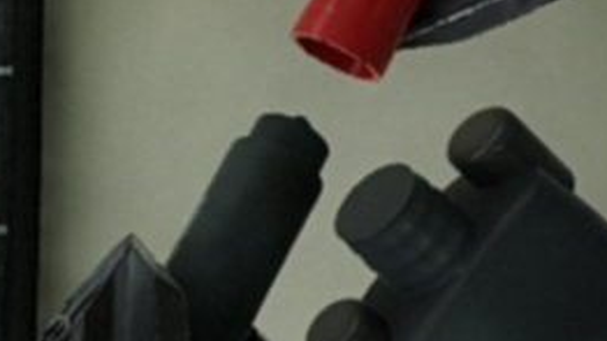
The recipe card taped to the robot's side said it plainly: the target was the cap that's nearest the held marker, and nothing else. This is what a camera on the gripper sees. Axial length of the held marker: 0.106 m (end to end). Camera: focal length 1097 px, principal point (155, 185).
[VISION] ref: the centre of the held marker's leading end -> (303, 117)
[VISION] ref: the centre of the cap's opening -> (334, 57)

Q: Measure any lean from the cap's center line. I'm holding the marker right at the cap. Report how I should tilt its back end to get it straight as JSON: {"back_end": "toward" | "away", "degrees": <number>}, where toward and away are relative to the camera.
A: {"back_end": "away", "degrees": 20}
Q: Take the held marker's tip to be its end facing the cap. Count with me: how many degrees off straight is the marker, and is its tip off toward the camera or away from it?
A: 20 degrees, away from the camera.
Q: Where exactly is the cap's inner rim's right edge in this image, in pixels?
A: (374, 77)
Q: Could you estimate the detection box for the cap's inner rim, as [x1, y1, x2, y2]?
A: [295, 35, 374, 79]
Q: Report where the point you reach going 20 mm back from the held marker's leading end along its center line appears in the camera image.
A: (258, 201)
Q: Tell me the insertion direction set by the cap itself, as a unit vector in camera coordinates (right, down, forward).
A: [0.47, -0.88, 0.04]
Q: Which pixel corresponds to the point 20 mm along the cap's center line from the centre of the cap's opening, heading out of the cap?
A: (285, 150)
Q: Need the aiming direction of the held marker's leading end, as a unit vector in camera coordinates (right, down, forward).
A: [0.47, -0.79, 0.39]
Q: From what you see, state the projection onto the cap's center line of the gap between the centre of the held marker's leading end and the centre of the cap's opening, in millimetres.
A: 12.8
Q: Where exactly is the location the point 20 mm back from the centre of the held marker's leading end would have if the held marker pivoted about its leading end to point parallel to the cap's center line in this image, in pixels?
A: (254, 210)
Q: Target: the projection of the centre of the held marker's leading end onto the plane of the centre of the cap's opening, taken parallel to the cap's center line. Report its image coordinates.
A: (334, 58)
